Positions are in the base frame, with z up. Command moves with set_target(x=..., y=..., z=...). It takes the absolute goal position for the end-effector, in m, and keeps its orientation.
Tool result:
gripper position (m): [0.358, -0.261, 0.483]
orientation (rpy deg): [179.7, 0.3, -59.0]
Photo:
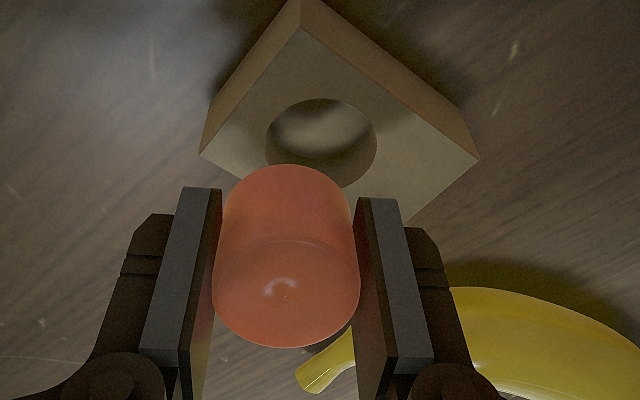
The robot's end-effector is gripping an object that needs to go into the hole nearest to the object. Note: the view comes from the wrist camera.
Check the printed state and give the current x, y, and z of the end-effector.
[0.358, -0.261, 0.483]
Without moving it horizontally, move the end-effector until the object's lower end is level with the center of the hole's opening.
set_target(x=0.358, y=-0.261, z=0.457)
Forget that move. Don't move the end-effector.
set_target(x=0.358, y=-0.261, z=0.483)
